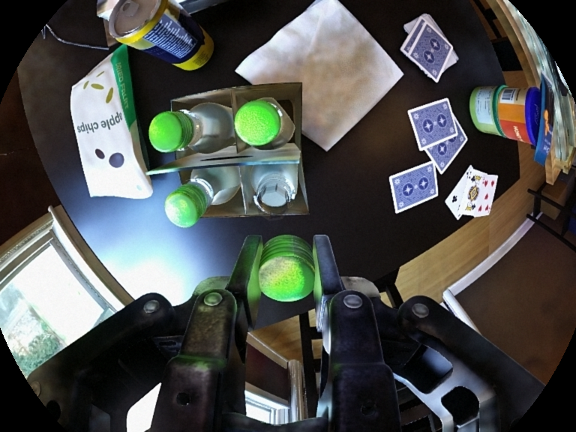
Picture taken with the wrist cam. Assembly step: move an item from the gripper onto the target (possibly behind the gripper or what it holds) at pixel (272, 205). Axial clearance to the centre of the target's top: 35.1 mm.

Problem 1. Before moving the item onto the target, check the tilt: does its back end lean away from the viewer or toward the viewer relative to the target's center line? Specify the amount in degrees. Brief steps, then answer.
Leading end at (286, 258)
10 mm back along its center line: (286, 270)
If it were straight, that would be at (287, 271)
The difference has a component of 0.6 px toward the viewer
At about 1.76 px/mm, that's 0.6 / 1.76 = 0.3 mm
Its back end leans asin(0.3 / 10) = 2° that way, so its leading end points away from the viewer
So: toward, 2 degrees

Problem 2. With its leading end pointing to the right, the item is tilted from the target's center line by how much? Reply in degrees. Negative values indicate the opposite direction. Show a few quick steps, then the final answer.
Leading end at (286, 258)
10 mm back along its center line: (286, 270)
If it were straight, that would be at (287, 271)
The difference has a component of 0.4 px to the left
At about 2.28 px/mm, that's 0.4 / 2.28 = 0.2 mm
Its back end leans asin(0.2 / 10) = 1° that way, so its leading end points to the right
So: 1

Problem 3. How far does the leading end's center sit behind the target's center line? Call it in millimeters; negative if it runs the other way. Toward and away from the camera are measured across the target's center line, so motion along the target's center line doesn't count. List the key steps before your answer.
Leading end at (286, 258), target at (272, 205)
Gap along the axis ≈ 35.1 mm
Pushed straight on, it lands at (286, 225)
Its miss has a component of 19.1 px away from the viewer
Scale that way ≈ 1.5 px/mm
Offset = 19.1 / 1.5 = 12.7 mm
So: 12.7

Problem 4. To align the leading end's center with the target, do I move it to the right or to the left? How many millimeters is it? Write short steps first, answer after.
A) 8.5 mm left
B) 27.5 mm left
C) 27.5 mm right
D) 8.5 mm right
Leading end at (286, 258), target at (272, 205)
Gap along the axis ≈ 35.1 mm
Pushed straight on, it lands at (286, 225)
Its miss has a component of 14.0 px to the right
Scale that way ≈ 1.64 px/mm
Offset = 14.0 / 1.64 = 8.5 mm
So: A
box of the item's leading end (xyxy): [260, 234, 313, 279]
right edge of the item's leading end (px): (313, 259)
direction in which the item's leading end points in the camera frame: [0.00, -0.38, 0.93]
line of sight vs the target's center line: 21 degrees
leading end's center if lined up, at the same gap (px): (269, 234)
